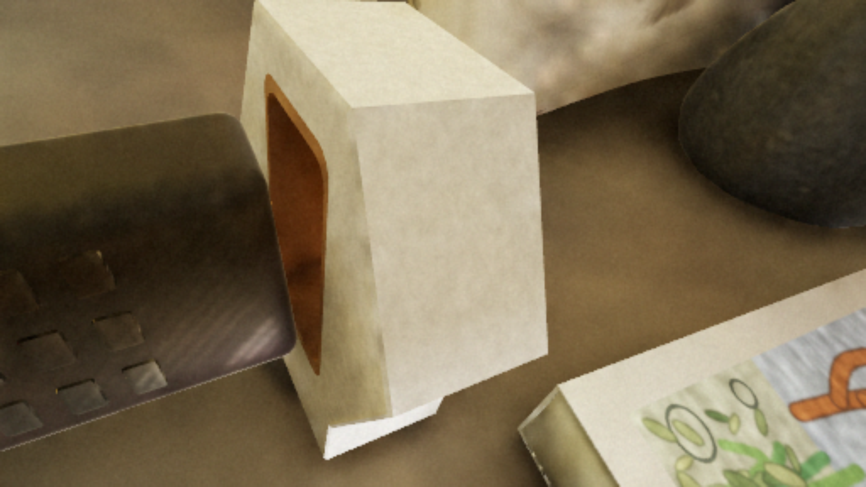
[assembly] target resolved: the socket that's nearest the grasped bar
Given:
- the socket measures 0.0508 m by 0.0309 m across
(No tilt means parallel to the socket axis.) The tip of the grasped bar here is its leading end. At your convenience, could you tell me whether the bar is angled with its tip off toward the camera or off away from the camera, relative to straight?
Toward
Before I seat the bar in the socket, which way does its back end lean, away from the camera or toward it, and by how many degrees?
Away from the camera, by 7 degrees.
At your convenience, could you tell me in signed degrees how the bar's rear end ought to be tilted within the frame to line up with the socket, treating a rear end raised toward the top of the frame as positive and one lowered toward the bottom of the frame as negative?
+3°
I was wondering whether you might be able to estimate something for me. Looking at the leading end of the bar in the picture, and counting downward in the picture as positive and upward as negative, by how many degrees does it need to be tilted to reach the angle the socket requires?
+3°
